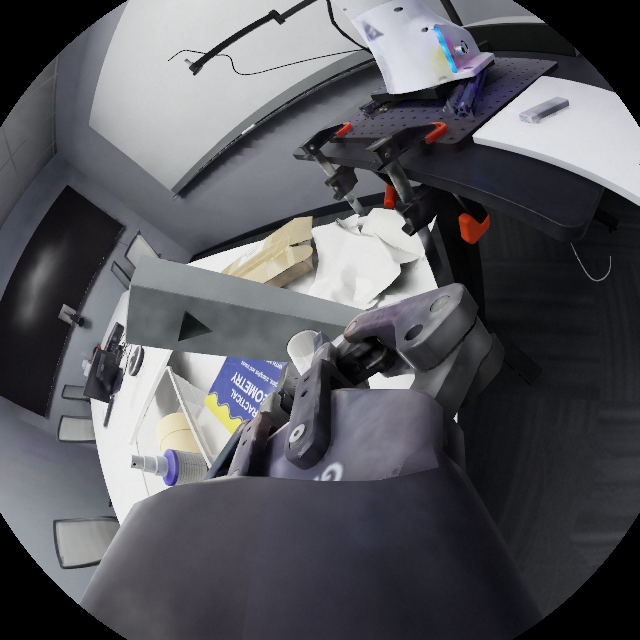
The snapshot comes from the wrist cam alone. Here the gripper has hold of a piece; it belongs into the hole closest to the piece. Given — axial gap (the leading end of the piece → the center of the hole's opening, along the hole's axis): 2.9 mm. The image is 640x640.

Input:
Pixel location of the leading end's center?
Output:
(304, 344)

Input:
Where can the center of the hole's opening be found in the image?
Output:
(303, 344)

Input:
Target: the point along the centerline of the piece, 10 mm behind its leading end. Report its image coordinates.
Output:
(309, 354)

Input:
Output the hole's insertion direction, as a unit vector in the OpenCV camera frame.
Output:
[-0.41, -0.60, 0.69]

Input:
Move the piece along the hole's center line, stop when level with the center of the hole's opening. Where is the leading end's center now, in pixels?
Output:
(302, 341)

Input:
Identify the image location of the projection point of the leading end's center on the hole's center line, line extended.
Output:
(305, 346)

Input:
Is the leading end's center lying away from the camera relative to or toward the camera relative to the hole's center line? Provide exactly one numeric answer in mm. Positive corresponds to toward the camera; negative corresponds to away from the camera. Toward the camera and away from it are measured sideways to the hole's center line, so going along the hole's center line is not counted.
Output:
2

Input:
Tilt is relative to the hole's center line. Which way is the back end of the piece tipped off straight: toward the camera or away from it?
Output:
The back end is tipped toward the camera.

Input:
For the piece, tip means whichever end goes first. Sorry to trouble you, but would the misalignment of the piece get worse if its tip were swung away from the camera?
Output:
Yes
